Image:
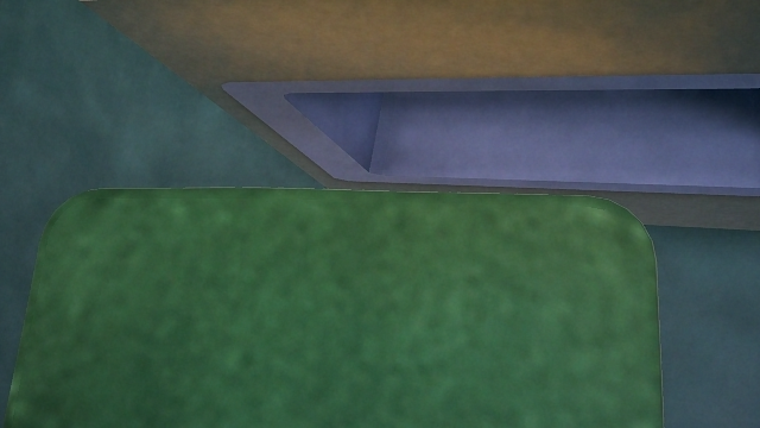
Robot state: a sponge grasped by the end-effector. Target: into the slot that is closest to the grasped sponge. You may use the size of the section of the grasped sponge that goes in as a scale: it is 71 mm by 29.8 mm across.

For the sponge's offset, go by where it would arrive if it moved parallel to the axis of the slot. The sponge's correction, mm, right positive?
25.7 mm

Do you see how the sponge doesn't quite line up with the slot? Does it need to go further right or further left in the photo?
It needs to go further right.

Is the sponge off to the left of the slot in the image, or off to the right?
It's off to the left.

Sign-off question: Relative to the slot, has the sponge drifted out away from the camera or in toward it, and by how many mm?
In toward the camera, 3.6 mm

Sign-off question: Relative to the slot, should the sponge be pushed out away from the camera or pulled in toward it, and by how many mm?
Out away from the camera, 3.6 mm

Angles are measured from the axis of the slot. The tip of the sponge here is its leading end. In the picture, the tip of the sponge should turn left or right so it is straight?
right

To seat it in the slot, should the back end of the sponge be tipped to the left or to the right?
left

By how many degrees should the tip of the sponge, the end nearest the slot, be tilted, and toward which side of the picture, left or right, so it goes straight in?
6° to the right
